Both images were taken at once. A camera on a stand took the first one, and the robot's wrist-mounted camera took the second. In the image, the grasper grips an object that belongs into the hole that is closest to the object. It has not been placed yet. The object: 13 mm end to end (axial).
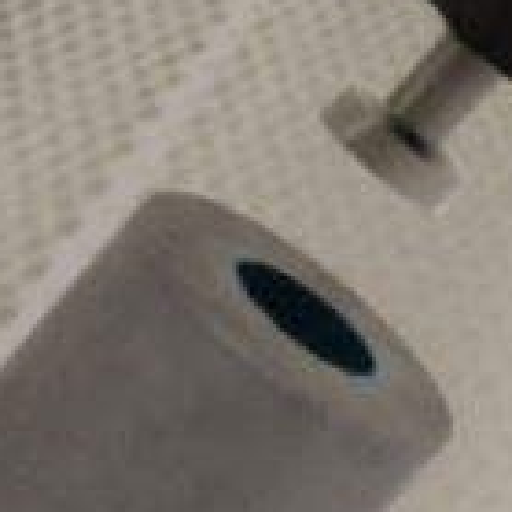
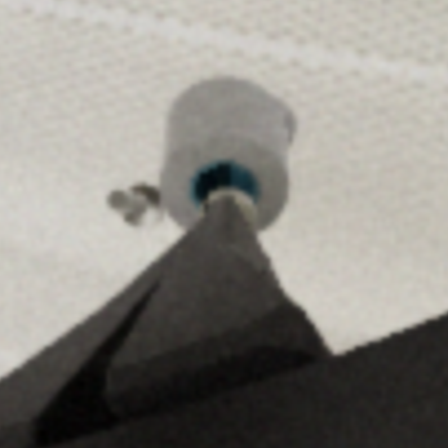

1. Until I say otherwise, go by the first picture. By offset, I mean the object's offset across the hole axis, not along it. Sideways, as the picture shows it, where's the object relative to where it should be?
Too far left

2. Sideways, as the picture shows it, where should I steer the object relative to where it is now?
Further right
